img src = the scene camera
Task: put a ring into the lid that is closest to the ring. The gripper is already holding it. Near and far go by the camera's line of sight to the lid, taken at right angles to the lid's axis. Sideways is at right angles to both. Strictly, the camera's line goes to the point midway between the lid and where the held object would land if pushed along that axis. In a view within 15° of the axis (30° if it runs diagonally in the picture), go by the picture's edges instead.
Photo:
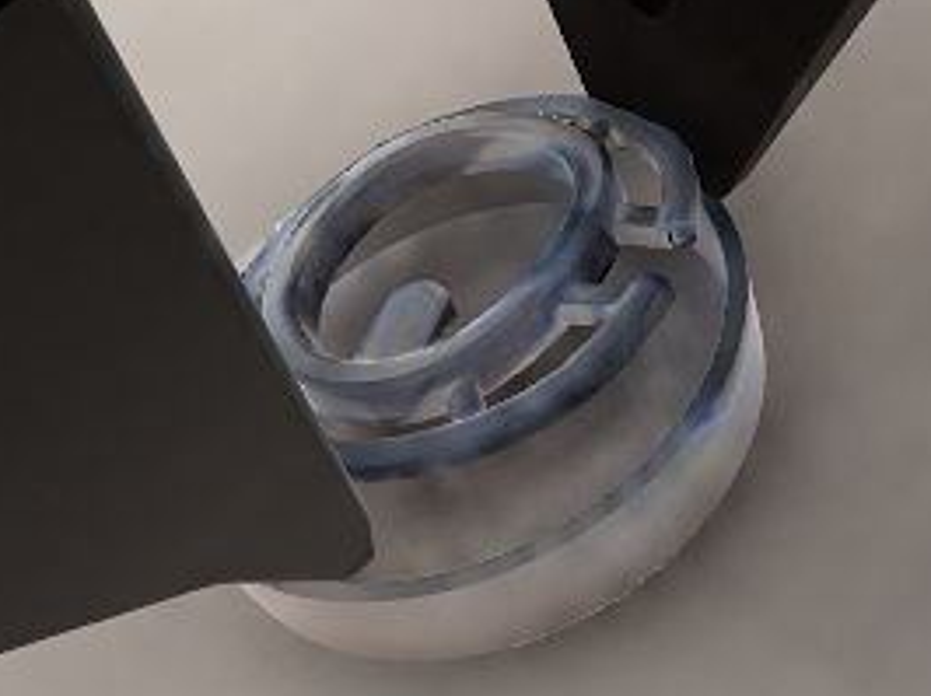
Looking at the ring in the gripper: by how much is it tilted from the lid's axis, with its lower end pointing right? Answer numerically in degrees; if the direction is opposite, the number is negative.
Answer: 3

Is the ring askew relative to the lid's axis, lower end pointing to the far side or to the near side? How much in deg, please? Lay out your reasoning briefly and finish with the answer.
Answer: Lower end at (465, 277)
10 mm back along its center line: (402, 168)
If it were straight, that would be at (412, 172)
The difference has a component of 9.1 px to the far side
At about 8.75 px/mm, that's 9.1 / 8.75 = 1.0 mm
Its back end leans asin(1.0 / 10) = 6° that way, so its lower end points to the near side
Final answer: 6° to the near side

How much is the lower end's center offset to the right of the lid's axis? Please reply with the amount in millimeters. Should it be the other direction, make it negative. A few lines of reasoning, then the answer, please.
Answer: Lower end at (465, 277), lid at (441, 334)
Gap along the axis ≈ 3.8 mm
Pushed straight in, it lands at (483, 312)
Its miss has a component of 47.5 px right
Scale that way ≈ 13.12 px/mm
Offset = 47.5 / 13.12 = 3.6 mm
Final answer: 3.6

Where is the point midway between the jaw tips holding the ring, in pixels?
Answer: (493, 318)

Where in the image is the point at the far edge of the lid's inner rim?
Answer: (362, 179)

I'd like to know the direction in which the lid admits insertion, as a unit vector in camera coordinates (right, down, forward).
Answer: [0.25, 0.55, 0.80]
